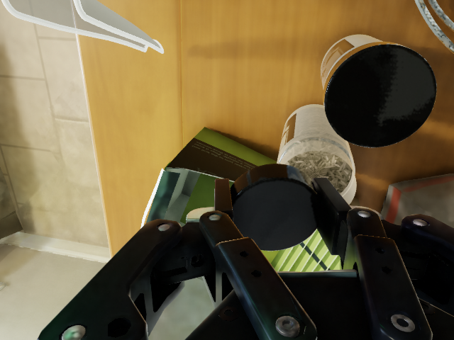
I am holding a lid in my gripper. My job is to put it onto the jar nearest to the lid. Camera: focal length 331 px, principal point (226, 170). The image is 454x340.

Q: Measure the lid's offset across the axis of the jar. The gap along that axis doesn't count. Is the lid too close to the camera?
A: No.
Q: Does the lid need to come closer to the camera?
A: Yes.
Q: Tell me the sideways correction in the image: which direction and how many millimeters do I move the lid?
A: Right, 21.1 mm
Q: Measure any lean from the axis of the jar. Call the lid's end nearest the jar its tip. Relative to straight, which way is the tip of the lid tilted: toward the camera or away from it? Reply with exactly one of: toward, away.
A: toward
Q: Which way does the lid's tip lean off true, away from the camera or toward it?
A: Toward
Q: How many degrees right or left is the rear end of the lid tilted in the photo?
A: 13° right.
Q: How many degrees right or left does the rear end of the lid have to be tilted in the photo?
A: 13° left.
